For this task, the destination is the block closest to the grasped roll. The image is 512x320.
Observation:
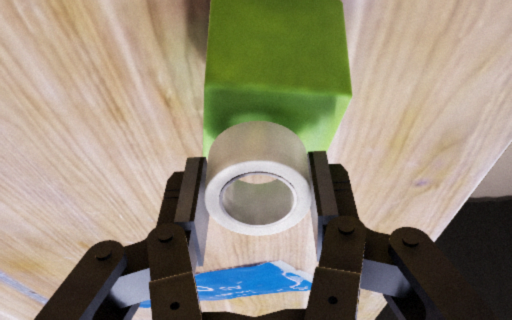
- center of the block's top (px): (270, 131)
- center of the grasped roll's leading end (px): (257, 159)
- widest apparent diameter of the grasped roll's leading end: 99 px
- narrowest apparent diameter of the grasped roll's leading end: 74 px
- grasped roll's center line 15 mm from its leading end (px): (257, 185)
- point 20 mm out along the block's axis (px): (270, 175)
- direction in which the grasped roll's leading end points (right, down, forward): [-0.01, -0.66, 0.75]
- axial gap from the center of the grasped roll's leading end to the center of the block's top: 12 mm
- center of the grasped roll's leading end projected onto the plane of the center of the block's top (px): (257, 135)
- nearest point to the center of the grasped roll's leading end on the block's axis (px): (270, 156)
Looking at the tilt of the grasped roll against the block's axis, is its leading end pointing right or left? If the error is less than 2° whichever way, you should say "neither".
neither
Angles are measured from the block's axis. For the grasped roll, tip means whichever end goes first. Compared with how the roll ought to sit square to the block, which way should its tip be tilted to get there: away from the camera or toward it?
Toward it
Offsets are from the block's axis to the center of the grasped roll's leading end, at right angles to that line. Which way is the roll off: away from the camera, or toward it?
away
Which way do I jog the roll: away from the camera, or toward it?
toward
